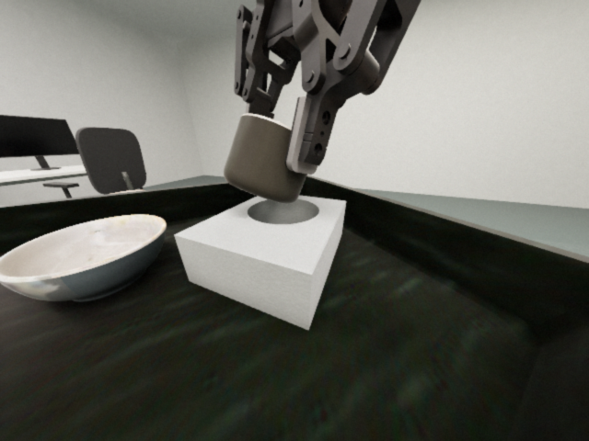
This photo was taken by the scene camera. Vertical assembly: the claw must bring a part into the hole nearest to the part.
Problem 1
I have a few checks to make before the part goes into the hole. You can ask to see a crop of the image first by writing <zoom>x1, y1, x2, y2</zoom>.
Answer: <zoom>190, 110, 400, 320</zoom>
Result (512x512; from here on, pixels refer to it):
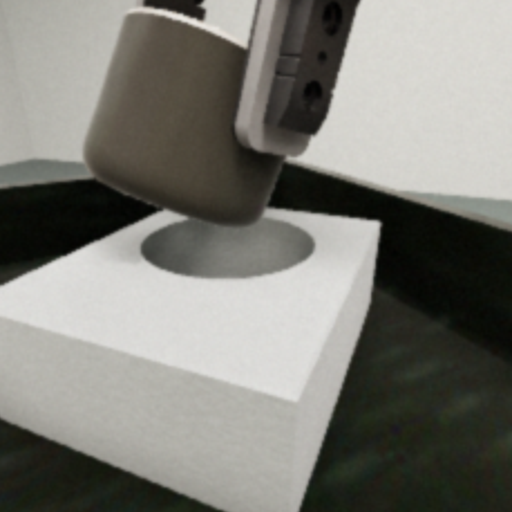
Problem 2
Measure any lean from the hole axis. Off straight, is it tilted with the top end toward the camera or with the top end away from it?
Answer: Top away
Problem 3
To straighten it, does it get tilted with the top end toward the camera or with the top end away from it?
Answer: Top toward
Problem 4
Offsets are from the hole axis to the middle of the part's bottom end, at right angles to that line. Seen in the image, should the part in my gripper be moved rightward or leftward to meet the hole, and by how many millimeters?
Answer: Rightward, 18.2 mm
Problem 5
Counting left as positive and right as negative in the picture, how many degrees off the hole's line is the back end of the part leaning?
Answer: -23°
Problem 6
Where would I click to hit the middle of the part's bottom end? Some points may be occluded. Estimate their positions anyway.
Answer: [170, 202]
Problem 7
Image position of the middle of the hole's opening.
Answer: [228, 241]
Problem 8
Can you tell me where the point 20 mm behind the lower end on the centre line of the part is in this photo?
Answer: [191, 140]
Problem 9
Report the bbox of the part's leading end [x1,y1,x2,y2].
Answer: [85, 172, 246, 232]
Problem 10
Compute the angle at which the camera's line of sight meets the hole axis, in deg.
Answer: 69°
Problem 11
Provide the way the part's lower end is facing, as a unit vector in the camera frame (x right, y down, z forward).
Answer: [-0.36, 0.92, 0.17]
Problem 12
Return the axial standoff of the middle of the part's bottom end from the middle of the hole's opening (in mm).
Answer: 14.3 mm
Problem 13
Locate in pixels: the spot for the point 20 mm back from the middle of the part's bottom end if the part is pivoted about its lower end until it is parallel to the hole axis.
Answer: [164, 136]
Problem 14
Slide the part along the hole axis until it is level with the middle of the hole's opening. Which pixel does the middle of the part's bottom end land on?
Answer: [174, 245]
